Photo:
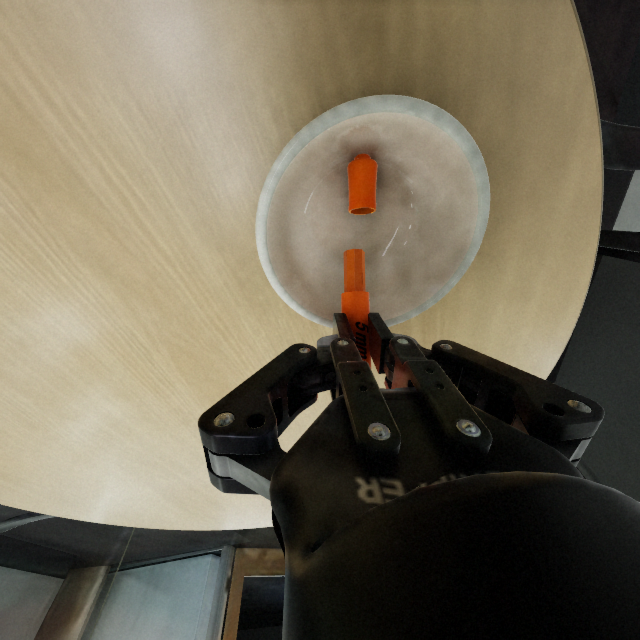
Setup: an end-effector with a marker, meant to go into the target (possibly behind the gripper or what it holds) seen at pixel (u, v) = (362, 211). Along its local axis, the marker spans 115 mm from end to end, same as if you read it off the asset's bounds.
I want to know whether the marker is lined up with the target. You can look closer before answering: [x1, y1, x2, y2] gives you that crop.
[290, 190, 440, 340]
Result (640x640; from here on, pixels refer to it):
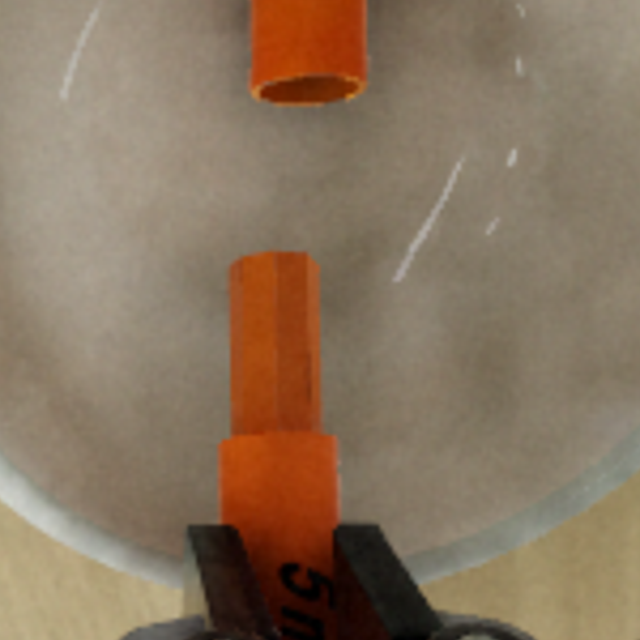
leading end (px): (273, 265)
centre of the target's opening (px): (308, 90)
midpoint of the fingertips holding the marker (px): (277, 585)
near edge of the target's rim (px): (309, 76)
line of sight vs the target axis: 75°
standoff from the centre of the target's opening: 25.7 mm
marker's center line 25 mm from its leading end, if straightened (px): (273, 431)
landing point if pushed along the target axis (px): (272, 88)
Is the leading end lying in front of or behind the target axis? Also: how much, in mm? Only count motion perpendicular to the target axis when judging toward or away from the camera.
Unclear from this view: somewhere between 5.0 mm in front and 5.0 mm behind. I'd look again from closer, or from another side.
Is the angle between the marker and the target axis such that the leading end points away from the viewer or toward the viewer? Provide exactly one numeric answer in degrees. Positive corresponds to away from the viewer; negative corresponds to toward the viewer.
+11
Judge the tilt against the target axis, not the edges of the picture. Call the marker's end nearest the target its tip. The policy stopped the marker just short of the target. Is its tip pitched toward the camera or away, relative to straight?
Its tip is pitched away from the camera.
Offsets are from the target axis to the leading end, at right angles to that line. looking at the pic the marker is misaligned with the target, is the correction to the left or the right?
to the right
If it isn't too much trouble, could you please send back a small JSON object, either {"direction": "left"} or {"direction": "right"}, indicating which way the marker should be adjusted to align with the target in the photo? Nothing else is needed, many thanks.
{"direction": "right"}
